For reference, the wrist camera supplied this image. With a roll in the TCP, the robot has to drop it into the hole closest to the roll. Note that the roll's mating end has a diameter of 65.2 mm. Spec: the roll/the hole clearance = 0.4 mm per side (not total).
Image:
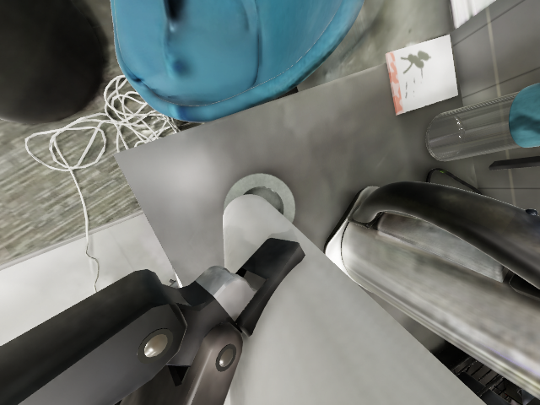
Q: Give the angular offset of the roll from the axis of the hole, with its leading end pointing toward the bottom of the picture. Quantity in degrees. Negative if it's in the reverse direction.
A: -9

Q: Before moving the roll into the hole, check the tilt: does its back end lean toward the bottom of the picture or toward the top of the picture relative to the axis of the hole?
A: down

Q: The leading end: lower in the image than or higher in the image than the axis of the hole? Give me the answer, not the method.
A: lower

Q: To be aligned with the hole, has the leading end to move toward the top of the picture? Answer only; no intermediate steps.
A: yes

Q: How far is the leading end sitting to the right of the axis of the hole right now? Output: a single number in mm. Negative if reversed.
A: -18.5

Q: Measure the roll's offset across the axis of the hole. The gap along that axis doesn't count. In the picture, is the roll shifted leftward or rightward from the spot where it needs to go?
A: It's shifted leftward.

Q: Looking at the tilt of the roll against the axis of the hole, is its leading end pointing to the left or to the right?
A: left
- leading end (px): (249, 218)
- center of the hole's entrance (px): (261, 210)
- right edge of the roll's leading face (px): (273, 217)
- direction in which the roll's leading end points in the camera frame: [-0.28, -0.25, 0.93]
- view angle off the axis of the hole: 12°
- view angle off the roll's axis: 22°

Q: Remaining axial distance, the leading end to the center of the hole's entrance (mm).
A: Can't tell exactly when looking along the axis: roughly 1 to 25 mm. A side view would settle it.
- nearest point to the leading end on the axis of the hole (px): (263, 211)
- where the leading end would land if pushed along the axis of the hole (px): (248, 216)
